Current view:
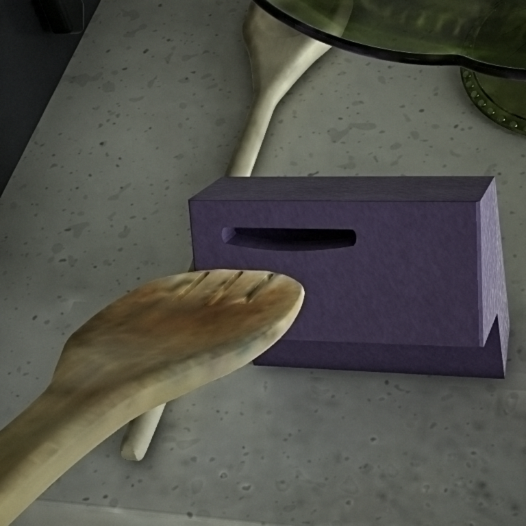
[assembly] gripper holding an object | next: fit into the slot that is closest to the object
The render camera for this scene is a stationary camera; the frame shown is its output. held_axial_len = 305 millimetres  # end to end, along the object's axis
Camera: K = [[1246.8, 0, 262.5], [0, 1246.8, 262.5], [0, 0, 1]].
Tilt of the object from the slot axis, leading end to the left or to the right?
Right

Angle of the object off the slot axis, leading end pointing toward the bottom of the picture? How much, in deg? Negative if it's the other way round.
-1

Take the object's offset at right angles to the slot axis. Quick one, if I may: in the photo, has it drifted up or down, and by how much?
Up, 1 mm

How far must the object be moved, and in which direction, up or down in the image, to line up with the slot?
1 mm down
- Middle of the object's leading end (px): [243, 274]
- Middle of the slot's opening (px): [288, 239]
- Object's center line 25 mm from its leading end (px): [214, 300]
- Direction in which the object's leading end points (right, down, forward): [0.33, -0.30, 0.90]
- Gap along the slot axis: 44 mm
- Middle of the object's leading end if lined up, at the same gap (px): [247, 278]
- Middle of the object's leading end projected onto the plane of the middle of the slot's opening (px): [285, 235]
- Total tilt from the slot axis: 2 deg
